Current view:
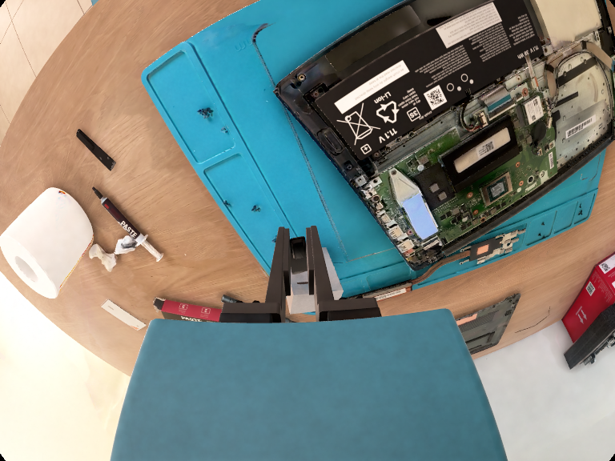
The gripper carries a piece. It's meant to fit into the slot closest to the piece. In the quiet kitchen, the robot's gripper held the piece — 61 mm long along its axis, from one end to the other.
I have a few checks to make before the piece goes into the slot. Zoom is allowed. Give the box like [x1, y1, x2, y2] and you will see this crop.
[240, 210, 340, 310]
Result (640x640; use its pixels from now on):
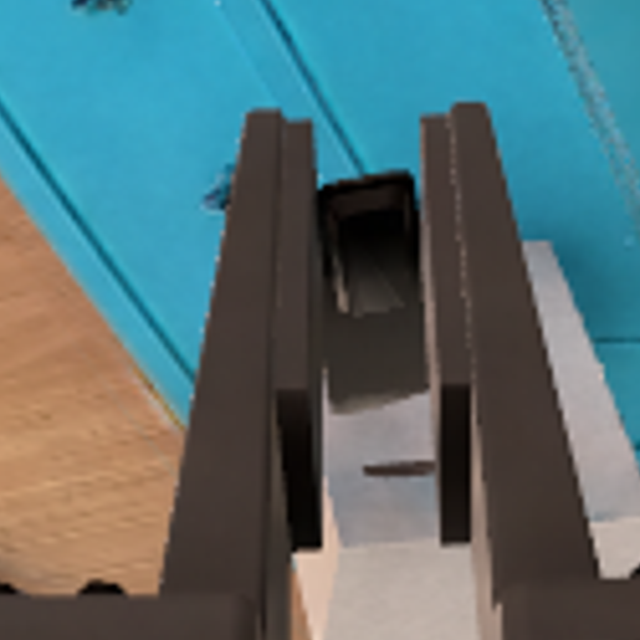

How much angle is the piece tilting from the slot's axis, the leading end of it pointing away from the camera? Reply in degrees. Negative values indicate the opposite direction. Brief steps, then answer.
If it were straight, the piece would be seen about 42° from end-on
It's seen about 21° from end-on
Its rear end leans 42 - 21 = 21° towards the camera, so its leading end points away from the camera
=> 21
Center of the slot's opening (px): (418, 468)
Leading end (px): (383, 403)
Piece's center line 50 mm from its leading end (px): (371, 233)
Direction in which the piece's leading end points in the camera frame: [0.00, 0.51, 0.86]
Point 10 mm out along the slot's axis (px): (428, 422)
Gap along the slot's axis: 13.6 mm
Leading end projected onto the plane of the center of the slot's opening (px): (371, 467)
